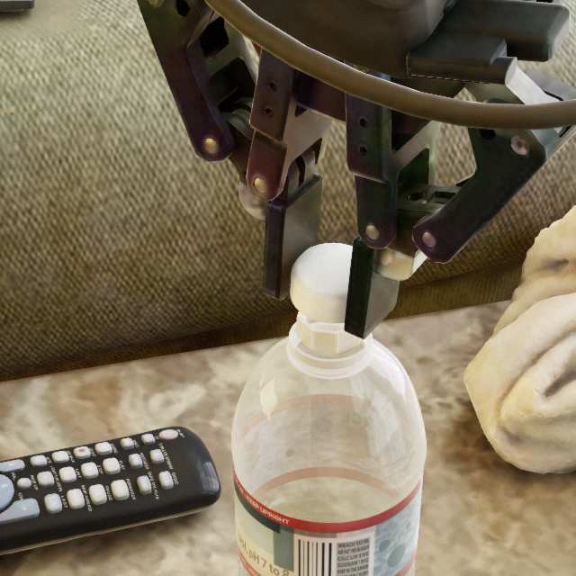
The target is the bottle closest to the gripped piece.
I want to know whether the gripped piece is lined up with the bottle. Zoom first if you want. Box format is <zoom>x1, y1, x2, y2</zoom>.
<zoom>260, 220, 410, 370</zoom>
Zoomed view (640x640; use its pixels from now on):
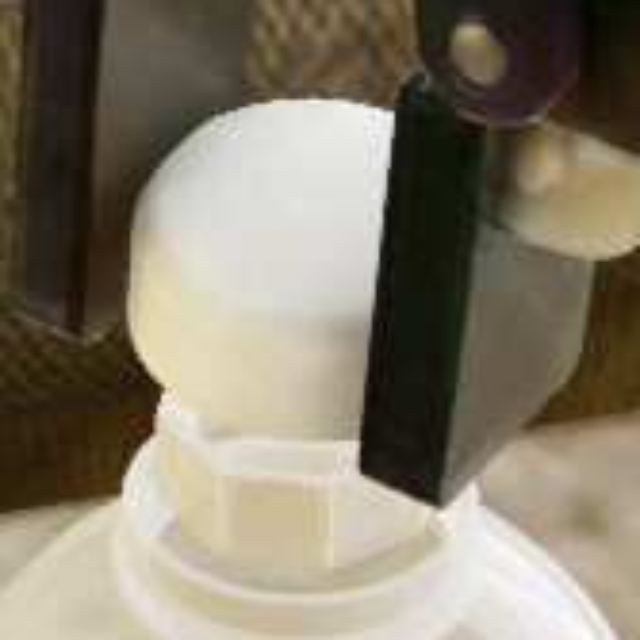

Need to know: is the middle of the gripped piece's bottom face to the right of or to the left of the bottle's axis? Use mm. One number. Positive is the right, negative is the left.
1

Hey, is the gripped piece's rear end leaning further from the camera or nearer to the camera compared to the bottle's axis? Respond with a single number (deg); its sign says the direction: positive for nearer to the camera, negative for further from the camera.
7

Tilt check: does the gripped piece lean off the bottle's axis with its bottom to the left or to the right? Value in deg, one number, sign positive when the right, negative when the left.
-1

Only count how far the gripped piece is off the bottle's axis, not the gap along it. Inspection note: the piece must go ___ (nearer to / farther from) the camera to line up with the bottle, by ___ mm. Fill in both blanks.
Nearer to, 2 mm

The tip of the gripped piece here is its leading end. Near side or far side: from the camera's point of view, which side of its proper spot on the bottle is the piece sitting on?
Far side
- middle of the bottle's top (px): [301, 398]
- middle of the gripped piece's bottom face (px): [310, 316]
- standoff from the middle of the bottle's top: 6 mm
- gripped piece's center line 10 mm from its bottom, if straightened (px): [312, 206]
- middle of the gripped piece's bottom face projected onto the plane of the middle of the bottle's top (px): [308, 379]
